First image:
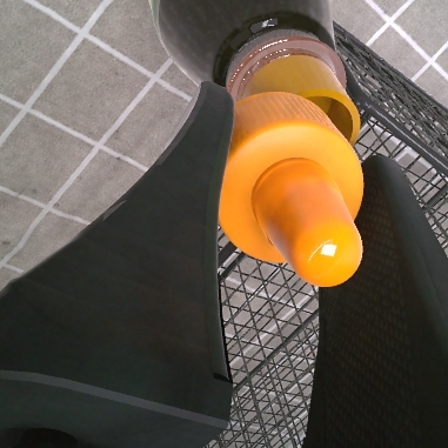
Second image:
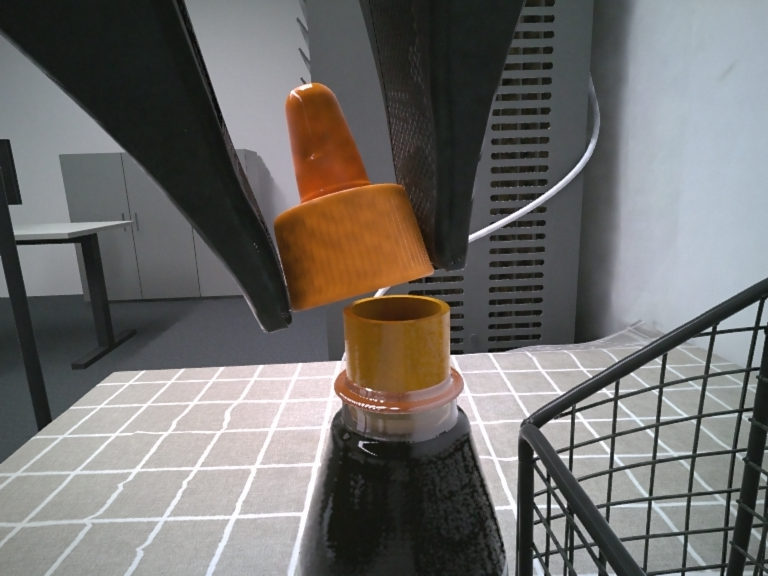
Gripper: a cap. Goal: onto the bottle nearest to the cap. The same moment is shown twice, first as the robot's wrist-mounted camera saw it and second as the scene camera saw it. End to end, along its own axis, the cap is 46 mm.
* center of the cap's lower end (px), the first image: (270, 161)
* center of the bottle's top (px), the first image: (309, 135)
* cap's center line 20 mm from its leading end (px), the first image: (293, 197)
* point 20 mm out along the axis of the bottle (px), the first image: (339, 191)
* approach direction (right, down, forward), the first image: [-0.28, -0.61, 0.74]
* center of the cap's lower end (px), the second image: (364, 293)
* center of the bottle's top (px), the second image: (396, 307)
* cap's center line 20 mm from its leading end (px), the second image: (339, 204)
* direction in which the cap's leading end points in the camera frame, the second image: [0.27, 0.96, 0.01]
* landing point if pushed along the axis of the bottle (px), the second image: (365, 318)
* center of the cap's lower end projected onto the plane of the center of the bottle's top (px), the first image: (264, 146)
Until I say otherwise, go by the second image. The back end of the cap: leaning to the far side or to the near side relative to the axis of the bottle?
far side
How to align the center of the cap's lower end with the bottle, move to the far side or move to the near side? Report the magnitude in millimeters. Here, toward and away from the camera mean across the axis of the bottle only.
8.0 mm to the far side
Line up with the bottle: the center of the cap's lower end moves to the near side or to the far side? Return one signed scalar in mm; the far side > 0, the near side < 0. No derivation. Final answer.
8.0
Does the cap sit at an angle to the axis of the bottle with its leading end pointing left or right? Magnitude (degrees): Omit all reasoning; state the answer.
14 deg right
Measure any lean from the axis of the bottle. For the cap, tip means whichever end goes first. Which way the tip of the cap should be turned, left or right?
It should be turned to the left.
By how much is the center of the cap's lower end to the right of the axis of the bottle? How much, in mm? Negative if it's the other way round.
-7.2
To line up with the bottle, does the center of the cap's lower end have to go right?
yes
